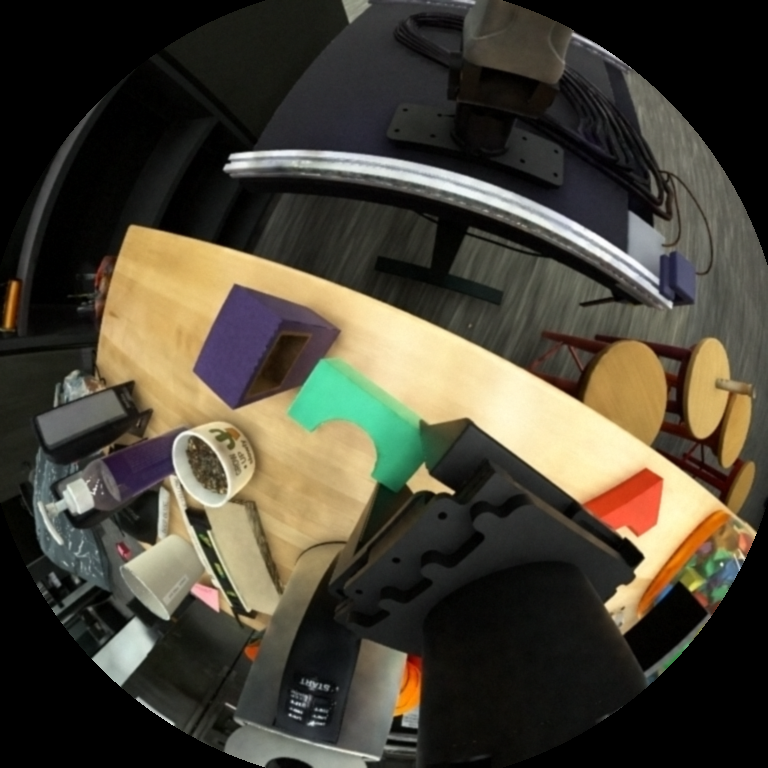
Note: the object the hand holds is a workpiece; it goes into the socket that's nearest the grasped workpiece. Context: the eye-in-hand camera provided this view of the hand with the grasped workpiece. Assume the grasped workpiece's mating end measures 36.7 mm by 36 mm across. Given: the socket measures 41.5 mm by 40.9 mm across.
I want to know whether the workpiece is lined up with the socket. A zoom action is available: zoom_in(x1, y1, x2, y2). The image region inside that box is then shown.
zoom_in(180, 250, 480, 550)
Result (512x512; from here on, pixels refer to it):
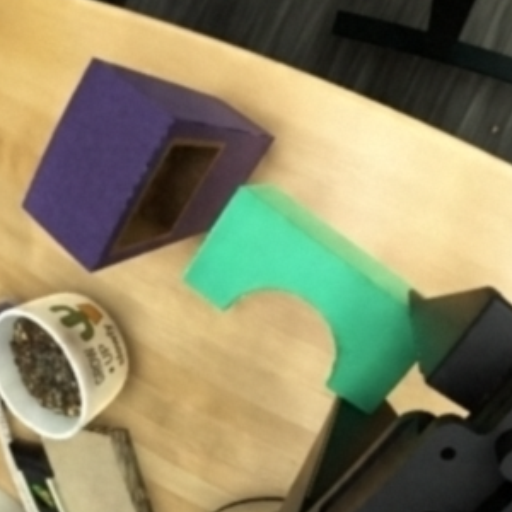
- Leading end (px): (229, 227)
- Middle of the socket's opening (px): (170, 194)
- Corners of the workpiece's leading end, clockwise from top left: (240, 184), (271, 183), (220, 260), (180, 279)
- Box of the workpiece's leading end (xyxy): [180, 183, 271, 279]
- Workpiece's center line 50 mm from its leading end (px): (346, 314)
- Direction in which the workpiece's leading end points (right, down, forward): [-0.81, -0.59, 0.02]
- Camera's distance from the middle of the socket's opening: 17.5 cm
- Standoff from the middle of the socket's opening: 26 mm
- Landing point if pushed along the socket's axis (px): (174, 184)

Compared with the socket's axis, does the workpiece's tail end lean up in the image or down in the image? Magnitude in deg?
0°

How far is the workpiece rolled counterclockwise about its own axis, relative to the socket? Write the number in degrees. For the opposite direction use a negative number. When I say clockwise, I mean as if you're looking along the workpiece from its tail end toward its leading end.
-1

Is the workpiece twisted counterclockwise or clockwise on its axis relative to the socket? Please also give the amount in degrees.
Clockwise, 1°

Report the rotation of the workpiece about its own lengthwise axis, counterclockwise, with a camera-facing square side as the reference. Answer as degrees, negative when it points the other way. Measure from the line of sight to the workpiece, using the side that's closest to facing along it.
17

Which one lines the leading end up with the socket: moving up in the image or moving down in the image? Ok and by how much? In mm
Down, 3 mm

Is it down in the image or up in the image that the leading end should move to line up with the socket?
Down

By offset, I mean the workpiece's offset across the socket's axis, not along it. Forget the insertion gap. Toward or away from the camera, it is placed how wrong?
Too much toward the camera
